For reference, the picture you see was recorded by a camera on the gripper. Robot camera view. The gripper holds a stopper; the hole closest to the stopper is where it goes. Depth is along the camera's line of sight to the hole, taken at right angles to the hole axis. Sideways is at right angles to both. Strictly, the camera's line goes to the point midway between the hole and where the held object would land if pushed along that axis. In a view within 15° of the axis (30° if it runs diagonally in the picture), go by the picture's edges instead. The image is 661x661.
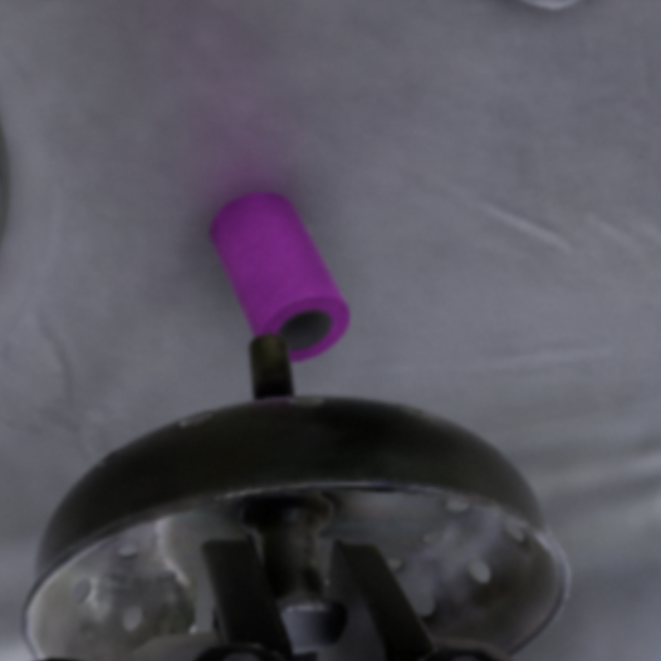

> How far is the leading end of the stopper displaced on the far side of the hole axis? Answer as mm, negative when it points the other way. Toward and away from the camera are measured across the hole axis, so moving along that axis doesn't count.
-6.7

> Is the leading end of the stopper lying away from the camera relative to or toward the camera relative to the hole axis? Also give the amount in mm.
toward, 6.7 mm

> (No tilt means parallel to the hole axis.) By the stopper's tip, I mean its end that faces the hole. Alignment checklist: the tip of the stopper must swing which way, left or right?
left

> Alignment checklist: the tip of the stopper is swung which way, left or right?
right

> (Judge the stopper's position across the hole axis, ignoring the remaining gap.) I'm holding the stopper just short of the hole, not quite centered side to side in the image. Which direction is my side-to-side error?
Leftward.

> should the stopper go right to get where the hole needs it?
yes

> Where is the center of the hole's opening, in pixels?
(304, 330)

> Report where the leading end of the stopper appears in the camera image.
(267, 342)

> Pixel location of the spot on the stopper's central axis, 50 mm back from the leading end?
(296, 617)

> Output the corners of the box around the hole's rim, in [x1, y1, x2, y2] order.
[280, 312, 328, 347]

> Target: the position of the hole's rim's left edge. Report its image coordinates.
(281, 340)

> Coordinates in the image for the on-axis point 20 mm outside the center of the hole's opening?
(346, 419)

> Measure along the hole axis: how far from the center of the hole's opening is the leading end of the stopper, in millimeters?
4.1 mm

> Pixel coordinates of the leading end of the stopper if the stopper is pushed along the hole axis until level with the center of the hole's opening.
(259, 324)
